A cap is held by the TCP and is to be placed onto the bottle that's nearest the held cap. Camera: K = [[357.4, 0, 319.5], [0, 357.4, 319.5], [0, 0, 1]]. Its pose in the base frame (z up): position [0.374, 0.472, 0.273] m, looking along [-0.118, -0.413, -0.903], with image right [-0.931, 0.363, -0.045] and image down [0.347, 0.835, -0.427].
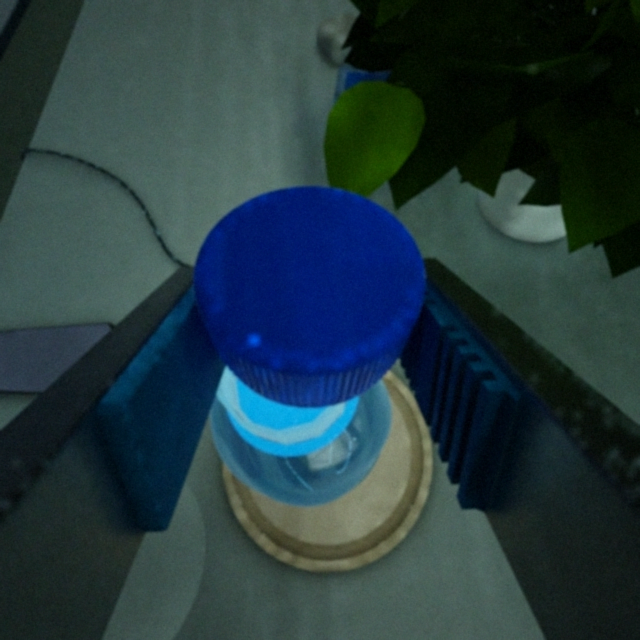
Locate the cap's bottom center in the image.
(310, 319)
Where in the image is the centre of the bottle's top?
(282, 363)
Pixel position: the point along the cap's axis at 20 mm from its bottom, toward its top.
(310, 262)
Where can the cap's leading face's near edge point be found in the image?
(338, 405)
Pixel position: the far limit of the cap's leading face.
(287, 252)
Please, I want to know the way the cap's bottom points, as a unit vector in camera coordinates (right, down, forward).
[-0.02, 0.50, 0.87]
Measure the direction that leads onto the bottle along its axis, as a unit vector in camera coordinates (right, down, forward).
[0.05, 0.43, 0.90]
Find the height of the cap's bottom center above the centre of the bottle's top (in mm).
15.4 mm
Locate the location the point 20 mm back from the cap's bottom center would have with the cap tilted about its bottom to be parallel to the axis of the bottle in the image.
(302, 270)
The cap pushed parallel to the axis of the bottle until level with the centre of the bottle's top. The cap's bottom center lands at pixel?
(314, 344)
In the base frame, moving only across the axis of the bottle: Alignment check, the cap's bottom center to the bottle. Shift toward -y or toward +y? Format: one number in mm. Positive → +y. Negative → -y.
1.6
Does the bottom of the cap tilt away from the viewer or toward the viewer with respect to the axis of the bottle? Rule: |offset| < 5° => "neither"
neither
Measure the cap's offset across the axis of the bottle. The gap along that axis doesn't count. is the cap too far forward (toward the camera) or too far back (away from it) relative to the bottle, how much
too far back, 2.4 mm
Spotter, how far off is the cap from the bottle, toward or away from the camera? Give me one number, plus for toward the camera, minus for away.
-2.4 mm
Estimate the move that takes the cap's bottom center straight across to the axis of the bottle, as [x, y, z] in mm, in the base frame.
[9.4, 1.6, 0.0]
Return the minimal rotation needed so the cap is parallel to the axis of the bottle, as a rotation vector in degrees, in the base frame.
[-3, 5, 0]
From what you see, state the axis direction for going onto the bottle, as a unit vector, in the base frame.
[0.00, 0.00, -1.00]
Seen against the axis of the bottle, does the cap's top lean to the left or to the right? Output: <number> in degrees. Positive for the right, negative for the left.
5
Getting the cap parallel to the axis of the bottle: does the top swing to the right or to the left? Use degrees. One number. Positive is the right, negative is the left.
-5
